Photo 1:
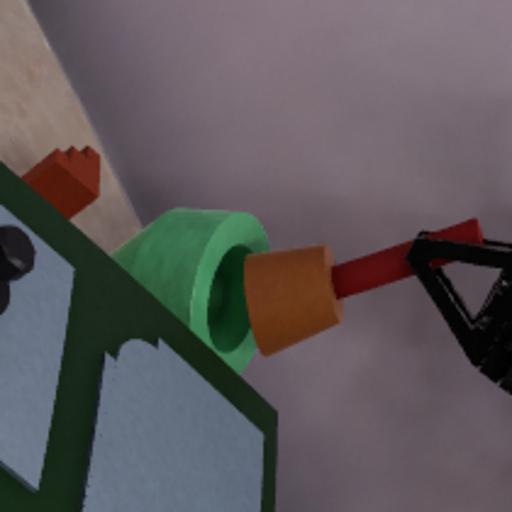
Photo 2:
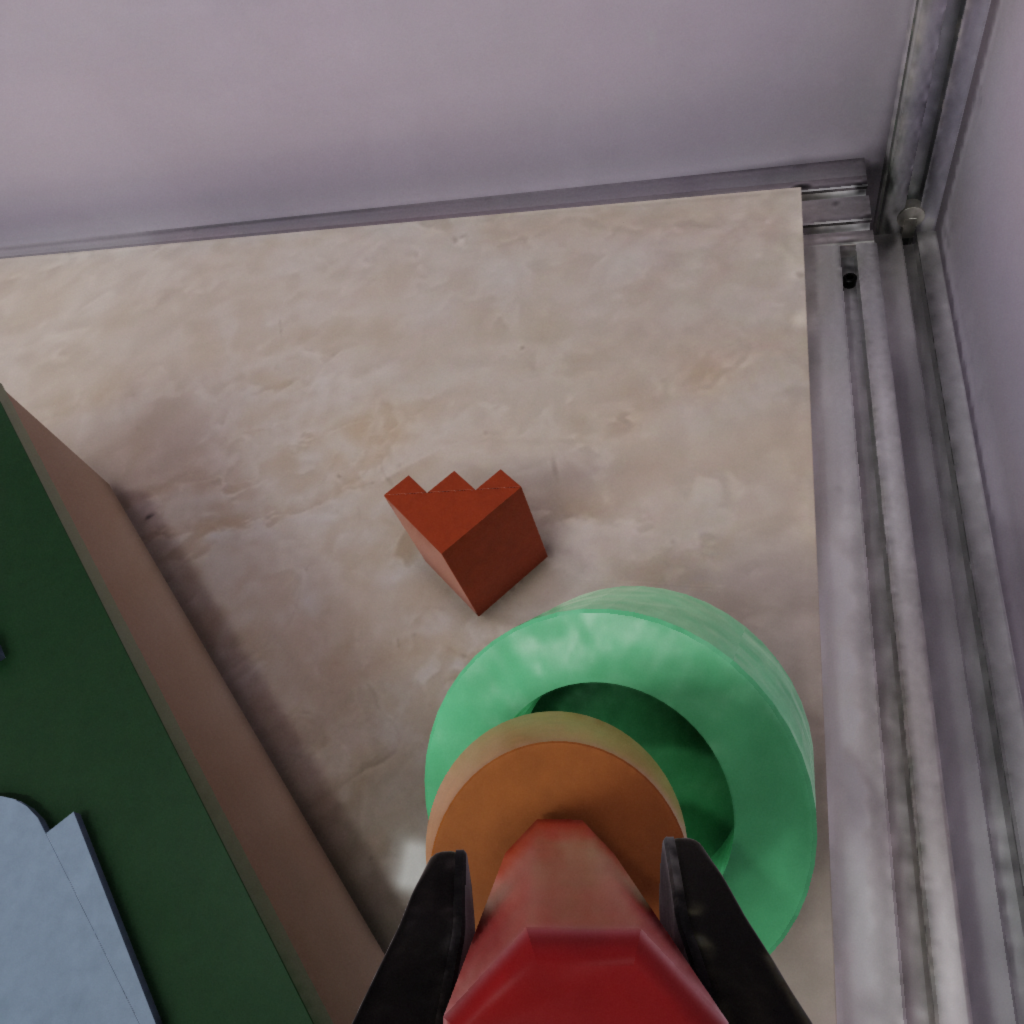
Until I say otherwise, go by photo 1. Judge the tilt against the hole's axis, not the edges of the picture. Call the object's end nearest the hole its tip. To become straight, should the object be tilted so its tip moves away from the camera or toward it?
It should be tilted so its tip moves away from the camera.
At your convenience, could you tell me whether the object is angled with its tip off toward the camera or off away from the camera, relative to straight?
Toward
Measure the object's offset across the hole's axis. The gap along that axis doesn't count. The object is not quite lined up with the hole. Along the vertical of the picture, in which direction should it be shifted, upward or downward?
Upward
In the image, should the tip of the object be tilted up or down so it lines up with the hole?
up
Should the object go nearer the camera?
No
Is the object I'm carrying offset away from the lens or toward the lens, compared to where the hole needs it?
It's offset toward the lens.
